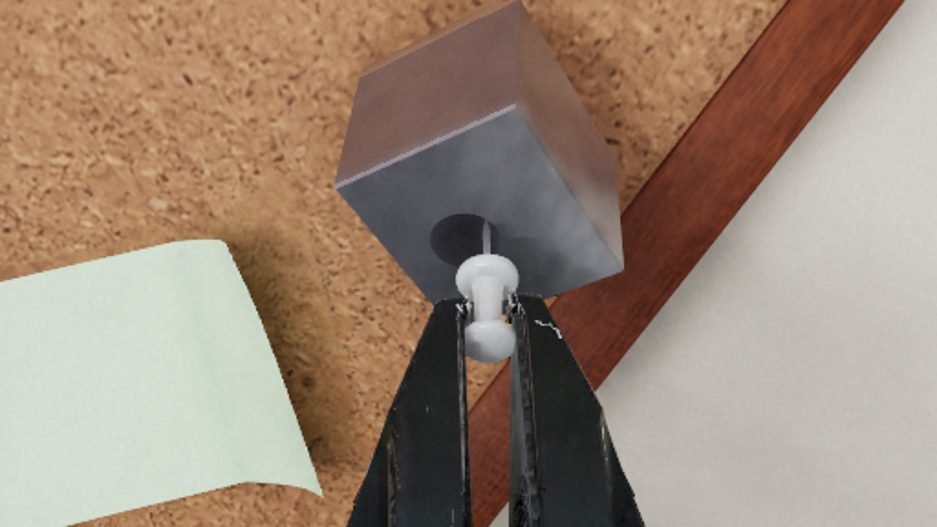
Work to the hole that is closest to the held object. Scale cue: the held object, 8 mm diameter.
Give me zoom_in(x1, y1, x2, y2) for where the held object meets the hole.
zoom_in(400, 120, 670, 390)
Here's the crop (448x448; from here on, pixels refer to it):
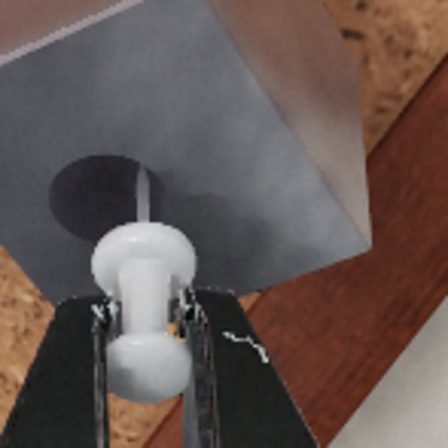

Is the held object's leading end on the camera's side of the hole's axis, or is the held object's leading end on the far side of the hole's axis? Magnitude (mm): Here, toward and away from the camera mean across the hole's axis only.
4.5 mm to the camera's side

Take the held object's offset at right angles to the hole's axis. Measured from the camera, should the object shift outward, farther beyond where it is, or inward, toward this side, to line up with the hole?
Outward

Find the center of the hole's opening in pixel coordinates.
[107, 200]

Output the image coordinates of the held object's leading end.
[141, 162]

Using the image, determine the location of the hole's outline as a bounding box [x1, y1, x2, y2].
[48, 154, 167, 244]

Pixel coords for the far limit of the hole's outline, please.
[104, 244]

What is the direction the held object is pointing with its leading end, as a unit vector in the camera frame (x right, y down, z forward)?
[0.00, -0.68, 0.73]

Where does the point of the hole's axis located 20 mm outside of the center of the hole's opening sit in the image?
[92, 377]

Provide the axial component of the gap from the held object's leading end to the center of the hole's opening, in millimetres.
0.0

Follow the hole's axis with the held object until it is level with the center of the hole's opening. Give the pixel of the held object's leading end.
[141, 162]
